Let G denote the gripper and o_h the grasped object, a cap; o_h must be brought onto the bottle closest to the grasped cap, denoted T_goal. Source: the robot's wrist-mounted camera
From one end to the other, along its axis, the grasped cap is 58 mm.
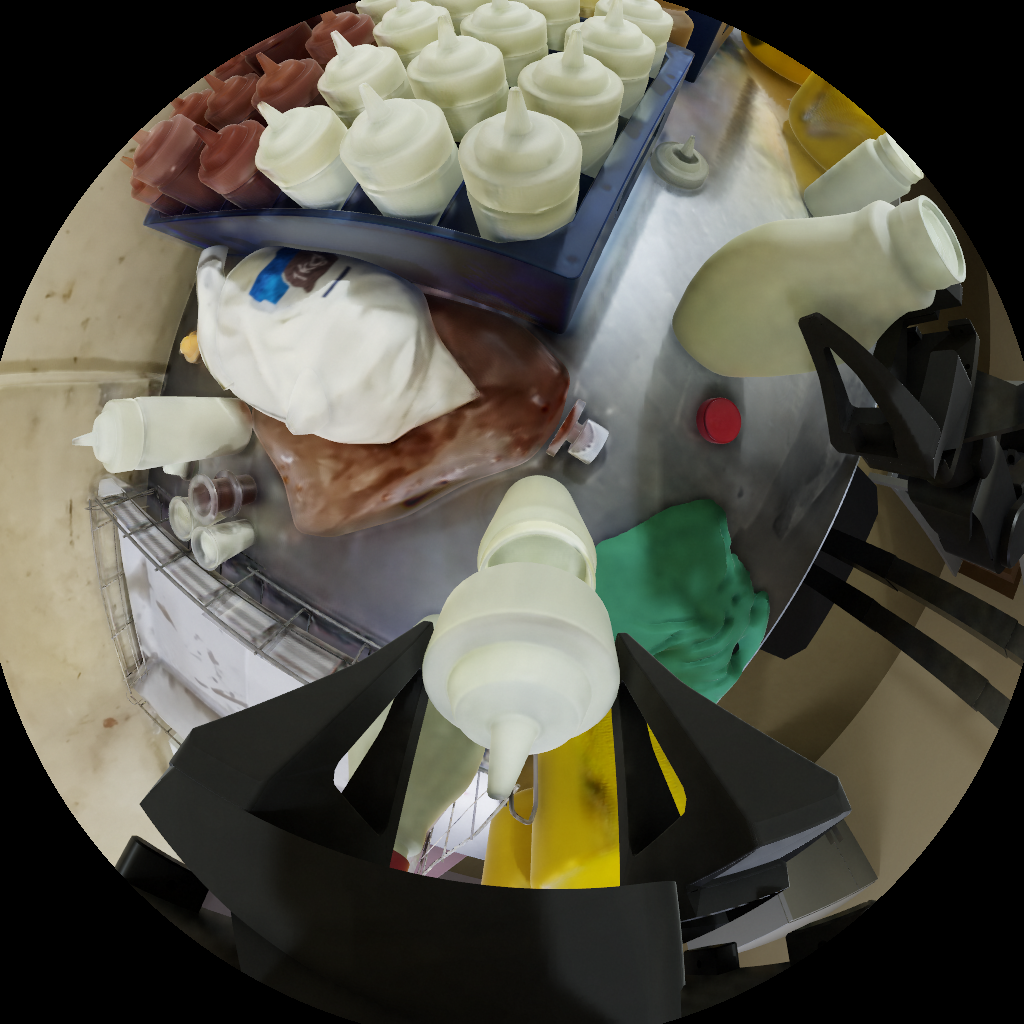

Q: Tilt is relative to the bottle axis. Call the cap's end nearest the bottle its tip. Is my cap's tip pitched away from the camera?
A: No.

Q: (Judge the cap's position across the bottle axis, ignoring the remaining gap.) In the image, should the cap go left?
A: No

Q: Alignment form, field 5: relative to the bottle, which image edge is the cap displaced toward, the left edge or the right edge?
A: Left edge
